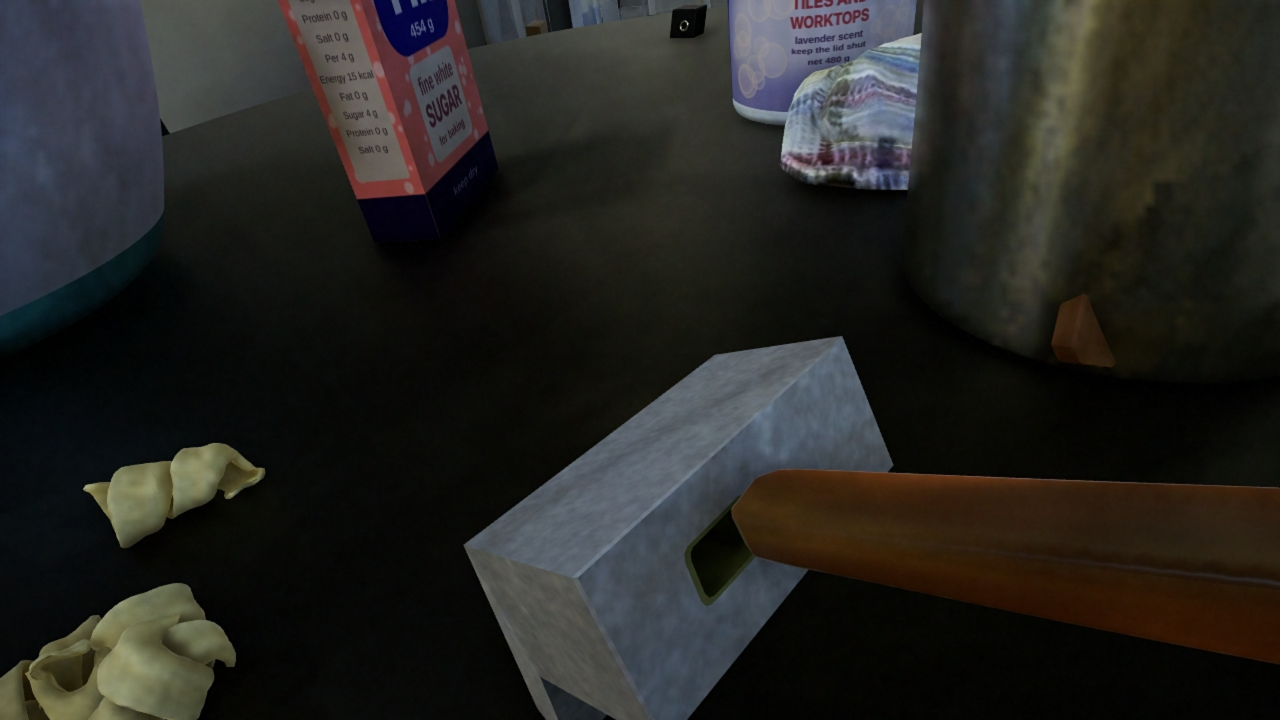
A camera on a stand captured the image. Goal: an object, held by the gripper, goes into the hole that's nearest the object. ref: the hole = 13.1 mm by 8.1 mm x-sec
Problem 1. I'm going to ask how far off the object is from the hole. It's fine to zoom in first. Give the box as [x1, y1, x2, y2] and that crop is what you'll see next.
[520, 210, 1030, 720]
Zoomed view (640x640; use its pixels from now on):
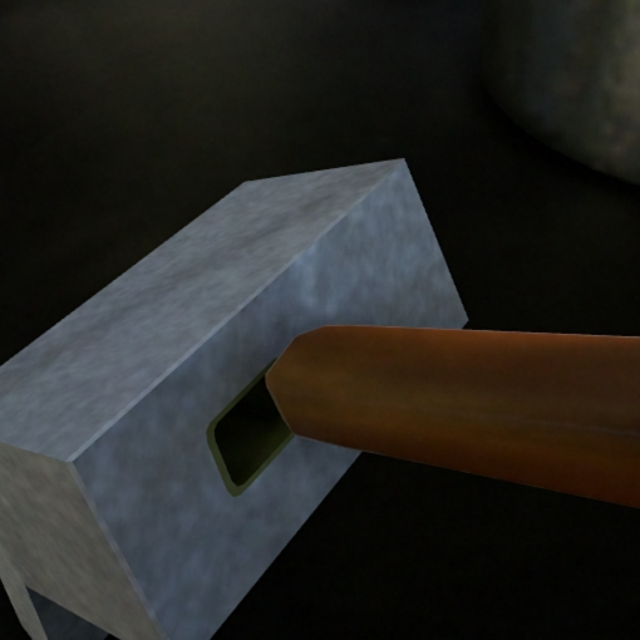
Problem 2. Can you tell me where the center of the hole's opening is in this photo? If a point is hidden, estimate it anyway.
(258, 424)
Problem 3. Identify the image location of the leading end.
(288, 376)
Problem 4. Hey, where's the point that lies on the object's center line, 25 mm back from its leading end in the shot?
(512, 404)
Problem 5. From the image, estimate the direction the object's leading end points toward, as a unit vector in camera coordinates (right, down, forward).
[-0.62, 0.08, 0.78]
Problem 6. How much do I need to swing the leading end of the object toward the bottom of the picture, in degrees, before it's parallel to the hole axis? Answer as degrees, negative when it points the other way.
0.8
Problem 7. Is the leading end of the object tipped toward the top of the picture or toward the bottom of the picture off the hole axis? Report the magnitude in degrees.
Up, 0.8°
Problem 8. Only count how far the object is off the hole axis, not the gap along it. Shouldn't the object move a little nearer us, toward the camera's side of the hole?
No
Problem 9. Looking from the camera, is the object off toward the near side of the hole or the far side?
Near side
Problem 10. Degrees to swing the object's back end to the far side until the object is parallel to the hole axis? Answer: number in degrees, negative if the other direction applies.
-1.1
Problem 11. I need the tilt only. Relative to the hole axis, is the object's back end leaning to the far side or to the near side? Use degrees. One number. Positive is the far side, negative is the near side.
1.1
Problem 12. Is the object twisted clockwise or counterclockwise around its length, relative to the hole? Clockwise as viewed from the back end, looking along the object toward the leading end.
Counterclockwise
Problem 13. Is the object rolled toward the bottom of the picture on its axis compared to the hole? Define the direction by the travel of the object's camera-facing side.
Yes
